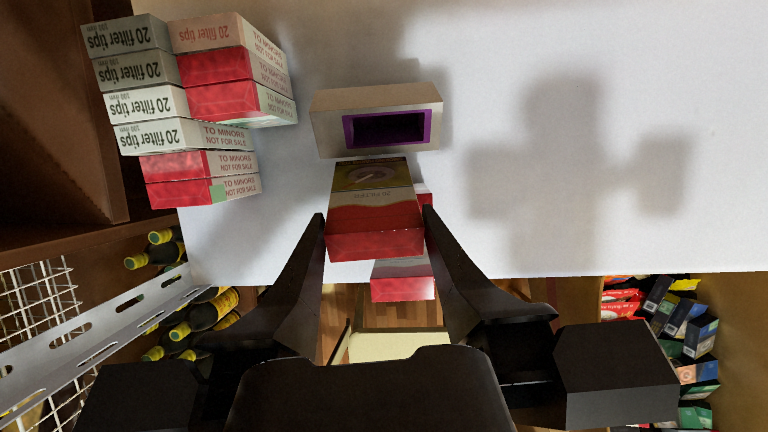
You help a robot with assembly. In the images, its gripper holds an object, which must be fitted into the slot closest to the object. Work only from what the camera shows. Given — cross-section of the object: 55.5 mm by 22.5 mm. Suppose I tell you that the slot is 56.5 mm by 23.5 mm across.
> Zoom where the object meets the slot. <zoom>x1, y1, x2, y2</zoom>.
<zoom>270, 80, 520, 330</zoom>
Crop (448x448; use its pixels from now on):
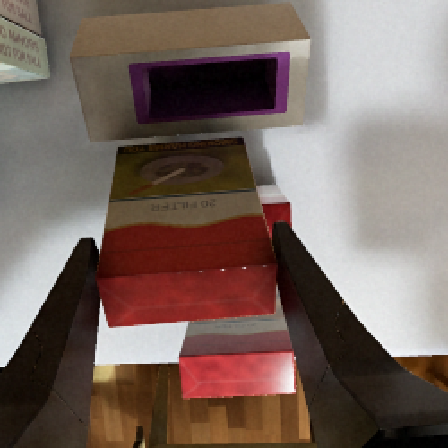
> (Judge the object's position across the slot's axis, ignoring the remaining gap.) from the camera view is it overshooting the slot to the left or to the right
to the left
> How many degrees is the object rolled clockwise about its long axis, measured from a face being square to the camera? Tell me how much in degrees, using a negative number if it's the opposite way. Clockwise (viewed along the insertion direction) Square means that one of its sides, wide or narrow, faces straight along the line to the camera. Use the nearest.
-2
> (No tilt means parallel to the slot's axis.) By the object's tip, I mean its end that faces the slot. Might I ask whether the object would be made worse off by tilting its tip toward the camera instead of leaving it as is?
No
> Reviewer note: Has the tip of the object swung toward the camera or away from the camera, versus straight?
The tip has swung 5° away from the camera.
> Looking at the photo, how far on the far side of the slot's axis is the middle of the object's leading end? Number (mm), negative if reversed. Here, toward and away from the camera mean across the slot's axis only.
29.2
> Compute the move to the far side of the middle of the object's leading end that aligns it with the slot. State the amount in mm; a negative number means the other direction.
-29.2
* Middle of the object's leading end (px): x=182, y=163
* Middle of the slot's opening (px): x=210, y=89
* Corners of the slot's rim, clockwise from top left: x=141, y=67, x=277, y=57, x=275, y=109, x=148, y=119
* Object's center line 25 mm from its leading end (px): x=184, y=192
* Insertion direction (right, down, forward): [-0.06, -0.68, 0.73]
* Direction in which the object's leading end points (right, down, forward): [-0.06, -0.61, 0.79]
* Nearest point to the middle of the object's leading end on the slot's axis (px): x=212, y=100
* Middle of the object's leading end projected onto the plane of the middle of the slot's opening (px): x=182, y=150
